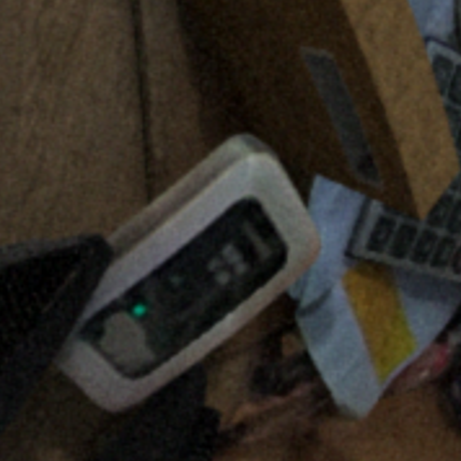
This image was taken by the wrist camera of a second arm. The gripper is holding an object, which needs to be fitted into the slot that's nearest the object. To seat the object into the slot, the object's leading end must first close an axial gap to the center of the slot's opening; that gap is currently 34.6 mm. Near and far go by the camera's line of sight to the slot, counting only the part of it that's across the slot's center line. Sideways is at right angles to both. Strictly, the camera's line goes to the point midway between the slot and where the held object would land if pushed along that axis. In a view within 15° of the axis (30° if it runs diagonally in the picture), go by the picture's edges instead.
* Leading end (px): [291, 188]
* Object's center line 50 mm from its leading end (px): [178, 285]
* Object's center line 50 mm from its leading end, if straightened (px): [183, 290]
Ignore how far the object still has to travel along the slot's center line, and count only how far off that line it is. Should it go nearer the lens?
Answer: No
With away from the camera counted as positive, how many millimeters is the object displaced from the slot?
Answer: -4.8 mm
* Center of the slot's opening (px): [345, 121]
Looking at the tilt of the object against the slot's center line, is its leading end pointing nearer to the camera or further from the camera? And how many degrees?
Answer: Nearer, 8°
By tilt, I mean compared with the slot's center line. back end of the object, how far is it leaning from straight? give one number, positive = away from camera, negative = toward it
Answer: +8°
